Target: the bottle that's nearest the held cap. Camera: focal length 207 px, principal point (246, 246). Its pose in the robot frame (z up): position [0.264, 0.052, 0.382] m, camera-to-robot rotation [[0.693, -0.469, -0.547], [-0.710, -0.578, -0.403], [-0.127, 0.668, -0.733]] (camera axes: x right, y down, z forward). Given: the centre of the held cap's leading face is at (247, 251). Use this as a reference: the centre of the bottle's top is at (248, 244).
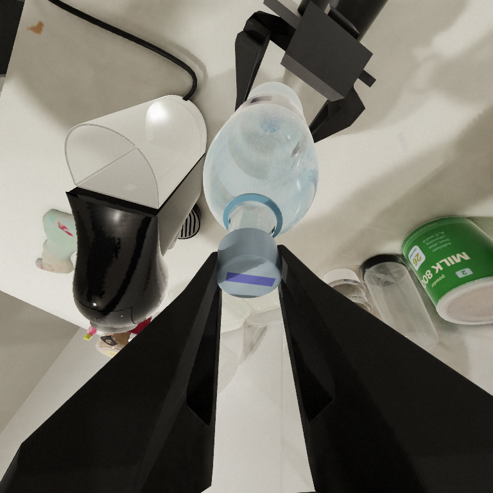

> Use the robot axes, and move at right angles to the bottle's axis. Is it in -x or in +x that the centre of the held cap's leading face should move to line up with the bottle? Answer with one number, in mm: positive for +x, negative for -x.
+1.3
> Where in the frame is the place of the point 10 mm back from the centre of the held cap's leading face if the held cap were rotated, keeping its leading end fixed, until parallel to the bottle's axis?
(244, 267)
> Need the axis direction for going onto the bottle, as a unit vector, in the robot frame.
[0.00, 0.00, -1.00]
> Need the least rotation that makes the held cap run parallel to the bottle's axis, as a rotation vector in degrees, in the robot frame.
[-6, -7, 0]
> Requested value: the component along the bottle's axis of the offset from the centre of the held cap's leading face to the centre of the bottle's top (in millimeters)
3.3
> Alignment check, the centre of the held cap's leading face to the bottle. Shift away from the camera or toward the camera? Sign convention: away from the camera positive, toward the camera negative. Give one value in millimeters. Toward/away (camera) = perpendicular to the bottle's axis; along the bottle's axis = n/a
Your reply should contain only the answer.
-1.9
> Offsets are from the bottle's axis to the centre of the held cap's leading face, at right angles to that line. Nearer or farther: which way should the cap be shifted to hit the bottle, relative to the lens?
Nearer
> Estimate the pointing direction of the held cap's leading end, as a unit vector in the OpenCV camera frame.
[-0.04, -0.66, 0.75]
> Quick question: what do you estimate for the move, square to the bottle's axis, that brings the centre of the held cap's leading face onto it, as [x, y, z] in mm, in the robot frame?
[1.3, 1.4, 0.0]
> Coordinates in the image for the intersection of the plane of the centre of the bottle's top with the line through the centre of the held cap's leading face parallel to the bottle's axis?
(248, 247)
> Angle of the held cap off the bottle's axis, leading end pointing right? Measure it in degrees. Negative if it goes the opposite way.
-9.2
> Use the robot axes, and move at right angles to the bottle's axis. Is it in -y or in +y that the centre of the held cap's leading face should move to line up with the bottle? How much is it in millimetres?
1.4 mm +y
